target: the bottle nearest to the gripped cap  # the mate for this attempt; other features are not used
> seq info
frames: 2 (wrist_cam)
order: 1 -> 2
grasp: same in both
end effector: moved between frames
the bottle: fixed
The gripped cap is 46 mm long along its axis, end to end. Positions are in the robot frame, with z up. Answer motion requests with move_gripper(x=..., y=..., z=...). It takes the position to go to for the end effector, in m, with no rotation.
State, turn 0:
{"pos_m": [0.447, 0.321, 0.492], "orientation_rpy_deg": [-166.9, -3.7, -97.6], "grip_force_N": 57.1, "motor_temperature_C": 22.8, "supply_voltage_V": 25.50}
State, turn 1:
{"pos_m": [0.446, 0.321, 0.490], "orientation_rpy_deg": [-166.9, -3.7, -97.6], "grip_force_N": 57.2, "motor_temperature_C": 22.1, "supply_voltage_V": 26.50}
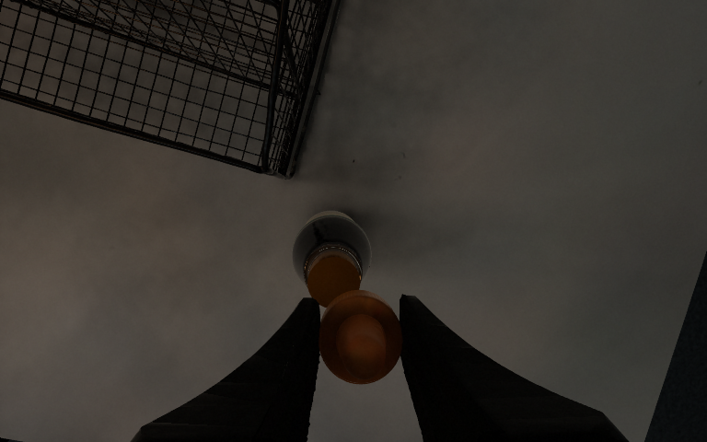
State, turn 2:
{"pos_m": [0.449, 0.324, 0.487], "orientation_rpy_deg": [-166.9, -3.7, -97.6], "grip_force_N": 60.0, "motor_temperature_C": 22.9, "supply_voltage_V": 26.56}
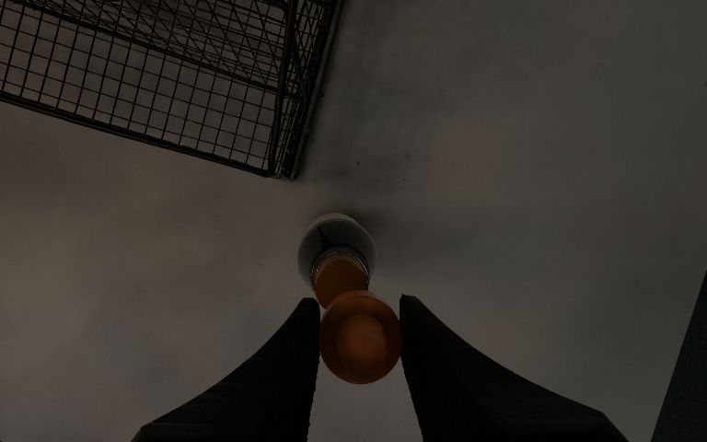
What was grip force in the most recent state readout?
60.0 N
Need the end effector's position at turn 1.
[0.446, 0.321, 0.490]
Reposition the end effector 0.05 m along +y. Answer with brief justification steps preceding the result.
Now at [0.449, 0.324, 0.487]
Move by [0.000, 0.050, 0.000]
x: 0.449 + 0.000 = 0.449
y: 0.324 + 0.050 = 0.374
z: 0.487 + 0.000 = 0.487
Answer: move_gripper(x=0.449, y=0.374, z=0.487)
